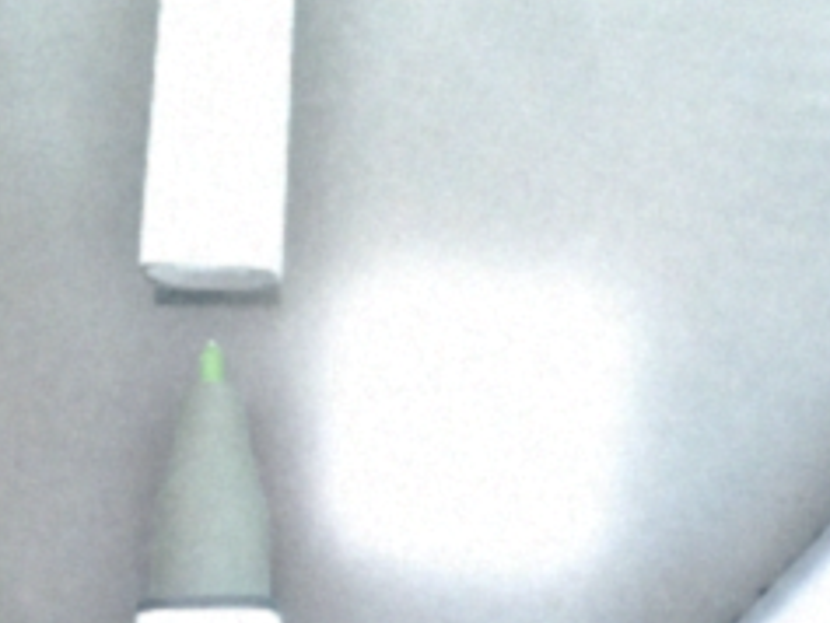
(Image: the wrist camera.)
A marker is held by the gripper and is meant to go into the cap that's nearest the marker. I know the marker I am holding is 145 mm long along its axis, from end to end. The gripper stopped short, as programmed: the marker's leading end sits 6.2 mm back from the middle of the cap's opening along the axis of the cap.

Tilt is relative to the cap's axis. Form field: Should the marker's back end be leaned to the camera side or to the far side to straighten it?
The back end should be leaned 16° to the far side.
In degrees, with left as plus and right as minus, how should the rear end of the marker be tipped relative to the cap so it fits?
+3°
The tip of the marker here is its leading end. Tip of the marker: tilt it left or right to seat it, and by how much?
Right by 3°
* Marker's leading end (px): (212, 339)
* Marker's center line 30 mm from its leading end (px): (210, 616)
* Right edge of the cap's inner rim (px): (271, 283)
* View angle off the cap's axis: 79°
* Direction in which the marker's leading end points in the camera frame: [0.00, -0.98, 0.22]
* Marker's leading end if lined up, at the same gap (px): (207, 338)
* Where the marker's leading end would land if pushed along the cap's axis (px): (215, 280)
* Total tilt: 16°
